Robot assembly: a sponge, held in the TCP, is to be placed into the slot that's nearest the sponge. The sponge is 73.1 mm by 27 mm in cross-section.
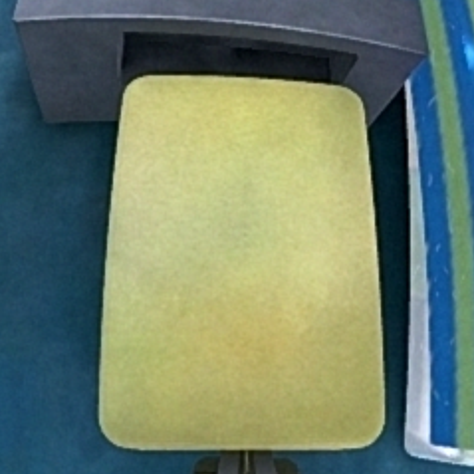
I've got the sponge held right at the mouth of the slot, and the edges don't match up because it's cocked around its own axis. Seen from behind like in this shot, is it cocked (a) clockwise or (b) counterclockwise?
b
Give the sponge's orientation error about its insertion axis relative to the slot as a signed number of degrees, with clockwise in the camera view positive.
-5°
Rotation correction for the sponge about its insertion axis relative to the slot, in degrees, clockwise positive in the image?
+5
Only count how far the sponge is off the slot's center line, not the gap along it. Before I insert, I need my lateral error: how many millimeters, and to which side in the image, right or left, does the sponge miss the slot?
2.5 mm, right
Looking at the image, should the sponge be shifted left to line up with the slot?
Yes
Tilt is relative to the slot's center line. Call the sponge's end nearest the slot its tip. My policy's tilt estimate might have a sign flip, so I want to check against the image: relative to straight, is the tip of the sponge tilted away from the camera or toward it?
The tip is tilted away from the camera.
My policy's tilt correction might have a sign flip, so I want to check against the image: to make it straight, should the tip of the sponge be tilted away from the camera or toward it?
The tip should be tilted toward the camera.
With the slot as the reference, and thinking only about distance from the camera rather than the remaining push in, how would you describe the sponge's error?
Further from the camera than the target
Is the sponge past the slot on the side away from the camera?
Yes
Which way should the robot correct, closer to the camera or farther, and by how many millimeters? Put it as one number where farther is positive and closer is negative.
-2.9 mm
